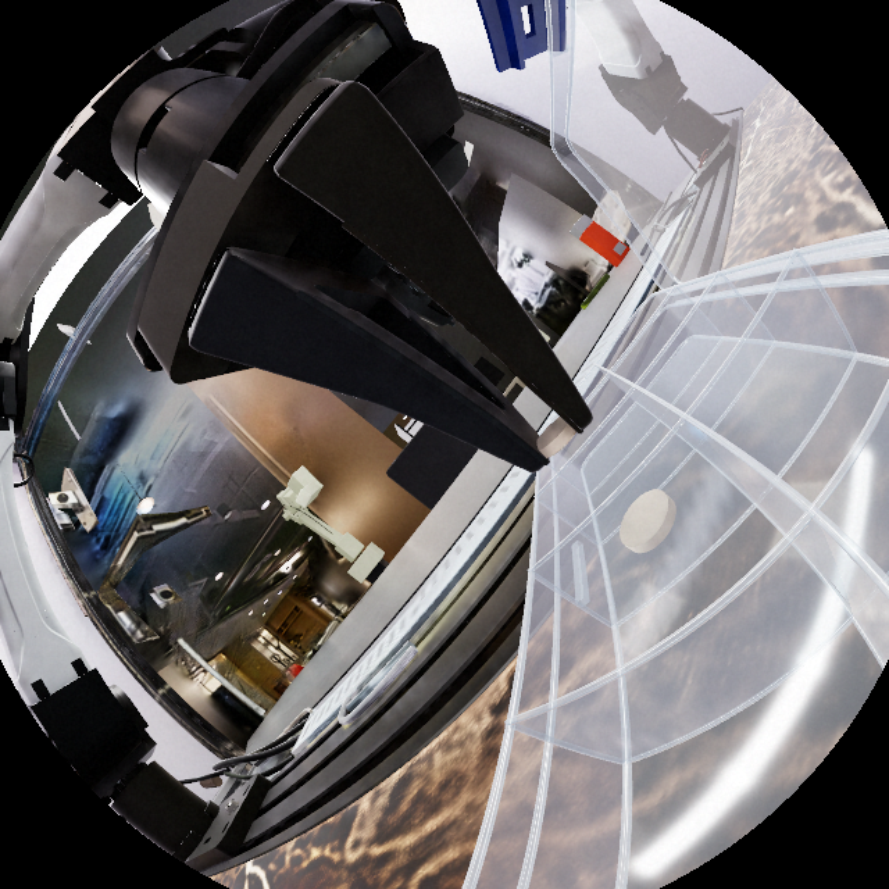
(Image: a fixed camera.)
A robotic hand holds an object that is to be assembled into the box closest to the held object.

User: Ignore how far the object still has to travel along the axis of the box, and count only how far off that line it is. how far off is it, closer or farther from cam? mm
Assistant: closer, 2.8 mm
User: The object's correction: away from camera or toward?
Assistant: Away from the camera.
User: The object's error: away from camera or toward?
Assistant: Toward the camera.
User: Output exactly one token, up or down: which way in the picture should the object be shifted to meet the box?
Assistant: up
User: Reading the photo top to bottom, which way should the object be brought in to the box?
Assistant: Toward the top
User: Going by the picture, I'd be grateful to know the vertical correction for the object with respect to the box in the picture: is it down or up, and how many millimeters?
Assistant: Up, 4.8 mm
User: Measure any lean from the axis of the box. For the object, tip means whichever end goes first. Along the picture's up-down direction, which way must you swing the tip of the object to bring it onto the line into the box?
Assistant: Upward
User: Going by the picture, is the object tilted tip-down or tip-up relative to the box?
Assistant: tip-down
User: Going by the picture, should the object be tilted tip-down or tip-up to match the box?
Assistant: tip-up
